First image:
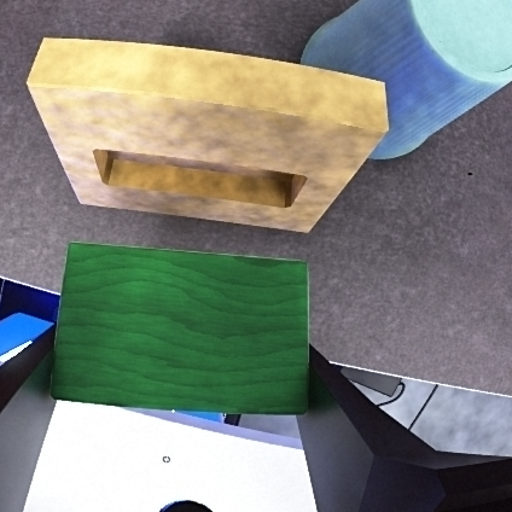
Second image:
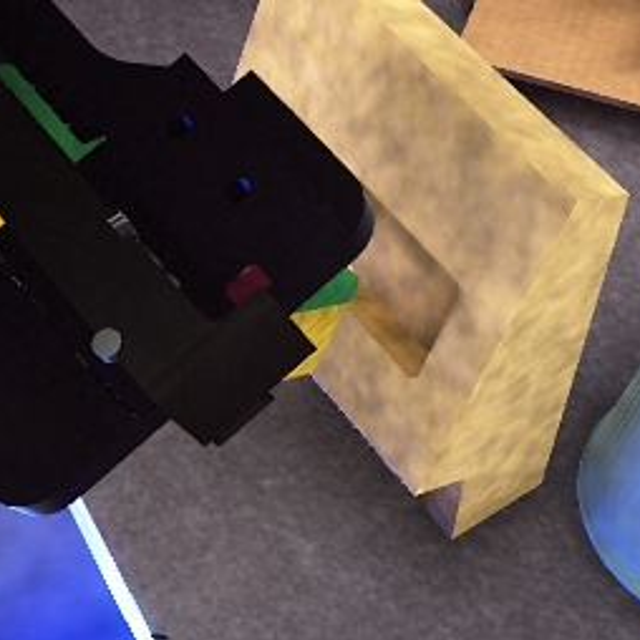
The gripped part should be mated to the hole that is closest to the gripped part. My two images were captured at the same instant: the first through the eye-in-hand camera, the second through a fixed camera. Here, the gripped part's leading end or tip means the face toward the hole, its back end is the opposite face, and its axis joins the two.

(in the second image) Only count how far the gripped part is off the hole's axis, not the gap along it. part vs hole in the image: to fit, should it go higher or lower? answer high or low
low

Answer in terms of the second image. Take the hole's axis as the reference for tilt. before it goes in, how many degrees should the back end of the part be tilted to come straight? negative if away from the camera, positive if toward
-4°

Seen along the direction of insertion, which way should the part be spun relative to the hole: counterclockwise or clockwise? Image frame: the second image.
It should be spun counterclockwise.

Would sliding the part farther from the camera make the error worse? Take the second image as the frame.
No

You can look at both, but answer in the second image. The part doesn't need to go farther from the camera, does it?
Yes, it does.
